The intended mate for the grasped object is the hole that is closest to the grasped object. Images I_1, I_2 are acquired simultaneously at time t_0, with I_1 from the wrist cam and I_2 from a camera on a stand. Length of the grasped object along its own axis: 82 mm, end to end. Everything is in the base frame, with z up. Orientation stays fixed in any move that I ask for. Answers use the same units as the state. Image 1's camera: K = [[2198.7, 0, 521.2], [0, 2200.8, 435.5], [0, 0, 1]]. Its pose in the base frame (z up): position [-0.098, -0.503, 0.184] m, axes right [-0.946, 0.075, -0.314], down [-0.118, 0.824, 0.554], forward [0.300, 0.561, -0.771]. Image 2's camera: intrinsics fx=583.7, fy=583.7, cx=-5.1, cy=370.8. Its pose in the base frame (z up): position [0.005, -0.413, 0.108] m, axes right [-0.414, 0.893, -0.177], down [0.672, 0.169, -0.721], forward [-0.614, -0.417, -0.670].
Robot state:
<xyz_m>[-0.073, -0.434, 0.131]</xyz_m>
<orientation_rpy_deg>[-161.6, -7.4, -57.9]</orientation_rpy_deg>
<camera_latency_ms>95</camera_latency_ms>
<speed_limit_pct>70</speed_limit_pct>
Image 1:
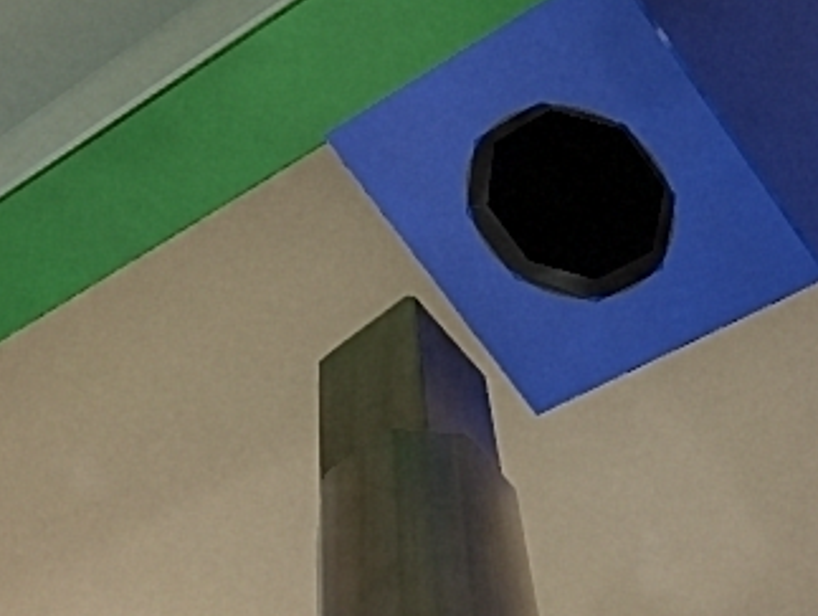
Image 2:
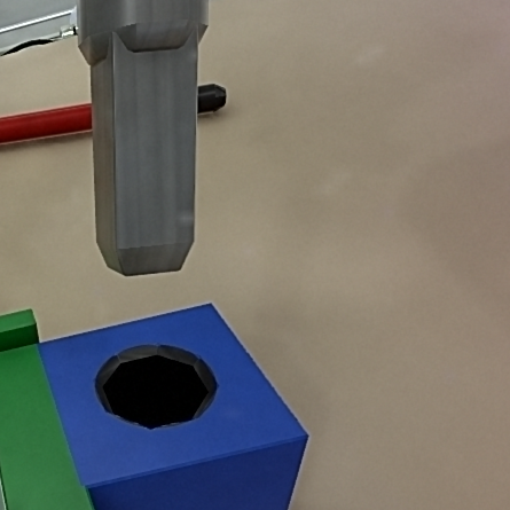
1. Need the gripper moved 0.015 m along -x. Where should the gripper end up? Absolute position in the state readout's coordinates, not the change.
[-0.088, -0.434, 0.131]
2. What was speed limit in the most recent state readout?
70%
